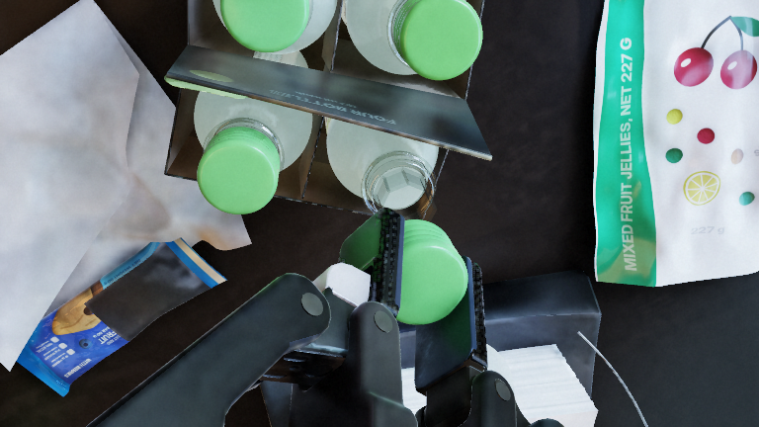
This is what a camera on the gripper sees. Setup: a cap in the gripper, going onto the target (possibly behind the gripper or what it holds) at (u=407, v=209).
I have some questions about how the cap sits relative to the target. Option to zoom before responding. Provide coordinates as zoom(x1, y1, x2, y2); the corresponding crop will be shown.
zoom(310, 130, 520, 340)
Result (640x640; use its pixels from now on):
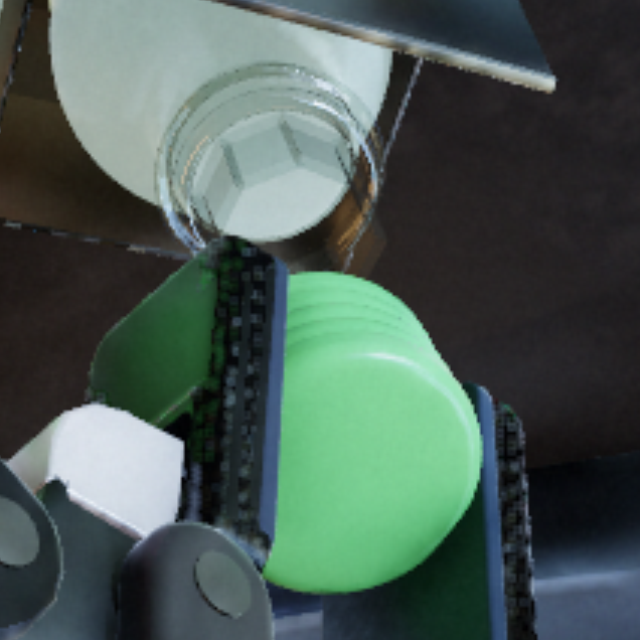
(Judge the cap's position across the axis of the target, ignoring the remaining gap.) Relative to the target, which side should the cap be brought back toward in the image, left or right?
Right
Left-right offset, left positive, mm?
4.4 mm
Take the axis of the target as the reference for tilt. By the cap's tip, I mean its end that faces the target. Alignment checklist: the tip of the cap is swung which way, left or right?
left
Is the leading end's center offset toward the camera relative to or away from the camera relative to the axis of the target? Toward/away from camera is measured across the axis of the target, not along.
Away
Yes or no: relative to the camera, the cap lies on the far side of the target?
Yes
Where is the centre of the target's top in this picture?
(296, 241)
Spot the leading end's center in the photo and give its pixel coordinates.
(303, 388)
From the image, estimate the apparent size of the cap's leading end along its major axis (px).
265 px
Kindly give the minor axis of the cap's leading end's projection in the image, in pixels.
229 px
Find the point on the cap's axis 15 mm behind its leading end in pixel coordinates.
(341, 463)
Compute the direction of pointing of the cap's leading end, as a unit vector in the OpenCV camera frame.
[-0.18, -0.38, 0.91]
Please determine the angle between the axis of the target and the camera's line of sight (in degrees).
25°
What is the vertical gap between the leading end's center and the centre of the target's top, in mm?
30.7 mm
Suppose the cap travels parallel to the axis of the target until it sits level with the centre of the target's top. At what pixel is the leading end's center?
(260, 260)
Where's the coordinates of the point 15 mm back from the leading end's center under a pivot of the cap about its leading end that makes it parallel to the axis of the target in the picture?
(328, 466)
